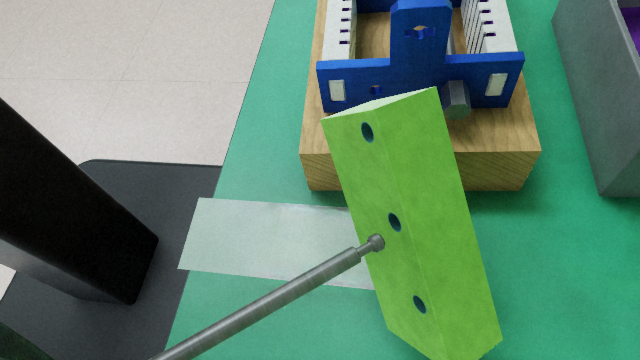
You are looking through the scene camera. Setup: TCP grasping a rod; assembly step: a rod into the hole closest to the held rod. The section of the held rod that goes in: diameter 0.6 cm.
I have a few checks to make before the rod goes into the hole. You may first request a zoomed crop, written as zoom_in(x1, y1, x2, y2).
zoom_in(300, 160, 440, 300)
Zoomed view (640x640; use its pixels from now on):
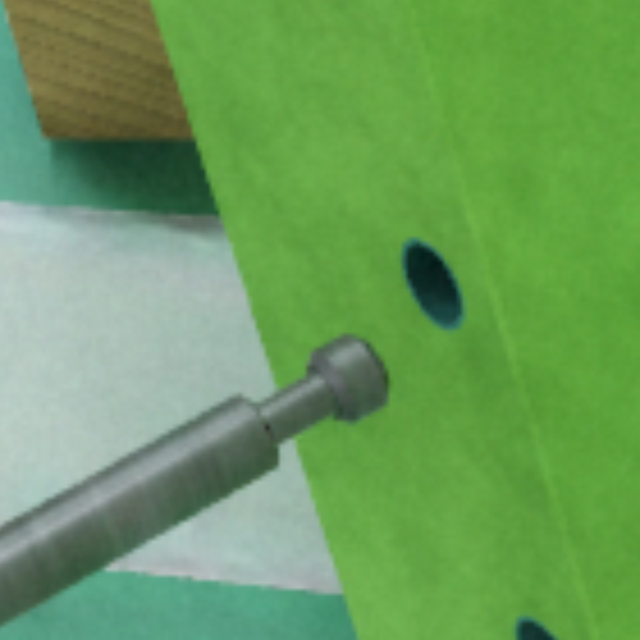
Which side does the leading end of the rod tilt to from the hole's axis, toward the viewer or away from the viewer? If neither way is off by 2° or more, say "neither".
toward
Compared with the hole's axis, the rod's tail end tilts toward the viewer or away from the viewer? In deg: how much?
away, 6°
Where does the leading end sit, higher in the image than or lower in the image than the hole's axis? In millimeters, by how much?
lower, 3.2 mm
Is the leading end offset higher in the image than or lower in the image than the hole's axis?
lower
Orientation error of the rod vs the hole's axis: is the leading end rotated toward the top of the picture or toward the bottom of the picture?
up
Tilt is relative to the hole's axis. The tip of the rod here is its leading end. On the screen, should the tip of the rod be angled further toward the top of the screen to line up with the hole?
No
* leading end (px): (372, 364)
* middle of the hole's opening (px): (432, 284)
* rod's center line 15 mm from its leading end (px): (198, 463)
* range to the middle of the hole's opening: 14.4 cm
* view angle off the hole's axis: 63°
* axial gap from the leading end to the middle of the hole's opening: 7.1 mm
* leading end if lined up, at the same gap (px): (354, 323)
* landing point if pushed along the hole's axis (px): (450, 325)
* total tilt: 6°
